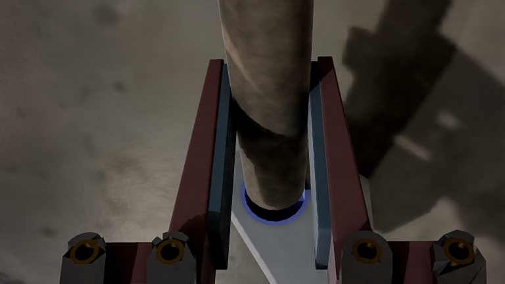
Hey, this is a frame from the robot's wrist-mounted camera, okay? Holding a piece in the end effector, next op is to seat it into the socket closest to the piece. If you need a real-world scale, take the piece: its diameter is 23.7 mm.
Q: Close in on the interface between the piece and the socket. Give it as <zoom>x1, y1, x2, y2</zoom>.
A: <zoom>150, 44, 390, 284</zoom>
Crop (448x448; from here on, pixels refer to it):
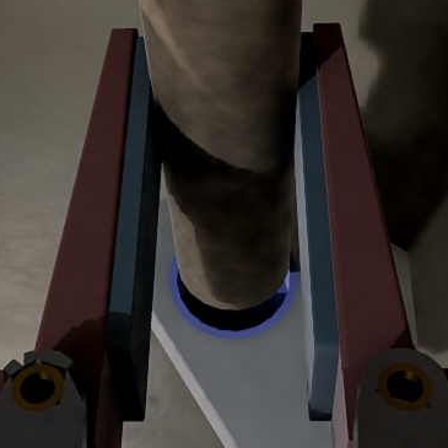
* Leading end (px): (233, 262)
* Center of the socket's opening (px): (233, 276)
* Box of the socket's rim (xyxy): [177, 225, 289, 330]
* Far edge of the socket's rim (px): (227, 224)
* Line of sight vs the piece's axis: 27 degrees
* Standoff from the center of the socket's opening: 13.2 mm
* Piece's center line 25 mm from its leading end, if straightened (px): (229, 215)
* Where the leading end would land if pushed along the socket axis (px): (235, 283)
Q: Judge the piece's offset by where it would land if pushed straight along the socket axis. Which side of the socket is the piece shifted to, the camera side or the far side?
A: The camera side, 1.8 mm.
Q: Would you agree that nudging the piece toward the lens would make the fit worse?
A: Yes
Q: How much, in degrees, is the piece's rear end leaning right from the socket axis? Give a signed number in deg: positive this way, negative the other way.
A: +1
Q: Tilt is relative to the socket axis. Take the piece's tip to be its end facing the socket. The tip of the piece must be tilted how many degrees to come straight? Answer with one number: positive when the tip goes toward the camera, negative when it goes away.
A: -6°
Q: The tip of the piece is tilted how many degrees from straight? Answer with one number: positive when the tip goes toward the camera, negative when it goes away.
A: +6°
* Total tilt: 6 degrees
